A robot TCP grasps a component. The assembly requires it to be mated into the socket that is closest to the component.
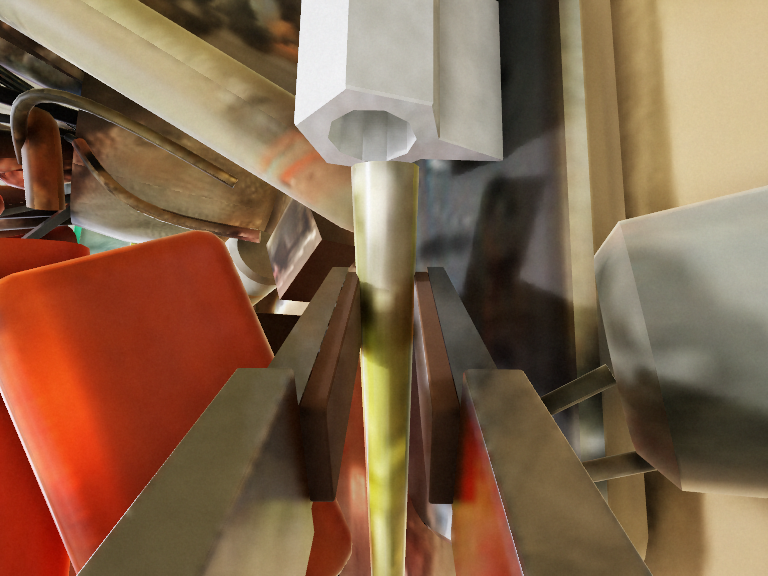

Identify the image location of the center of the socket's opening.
(372, 138)

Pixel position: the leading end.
(384, 167)

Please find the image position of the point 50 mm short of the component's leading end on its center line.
(386, 389)

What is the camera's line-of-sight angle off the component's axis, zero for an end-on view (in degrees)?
82°

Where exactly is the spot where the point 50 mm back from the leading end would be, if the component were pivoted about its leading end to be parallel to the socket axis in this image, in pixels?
(379, 412)

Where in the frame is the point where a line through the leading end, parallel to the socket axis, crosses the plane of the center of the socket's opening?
(385, 132)

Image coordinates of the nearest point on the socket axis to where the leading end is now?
(371, 171)

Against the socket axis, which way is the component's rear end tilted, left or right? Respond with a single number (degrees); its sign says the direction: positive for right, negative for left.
2

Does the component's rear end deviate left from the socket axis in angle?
no

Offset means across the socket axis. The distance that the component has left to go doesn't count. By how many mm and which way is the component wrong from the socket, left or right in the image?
2.9 mm right

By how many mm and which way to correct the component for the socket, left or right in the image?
2.9 mm left

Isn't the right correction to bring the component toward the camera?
No

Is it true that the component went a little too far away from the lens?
No

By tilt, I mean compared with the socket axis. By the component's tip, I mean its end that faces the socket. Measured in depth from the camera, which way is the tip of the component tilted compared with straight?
Toward the camera

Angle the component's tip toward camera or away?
away
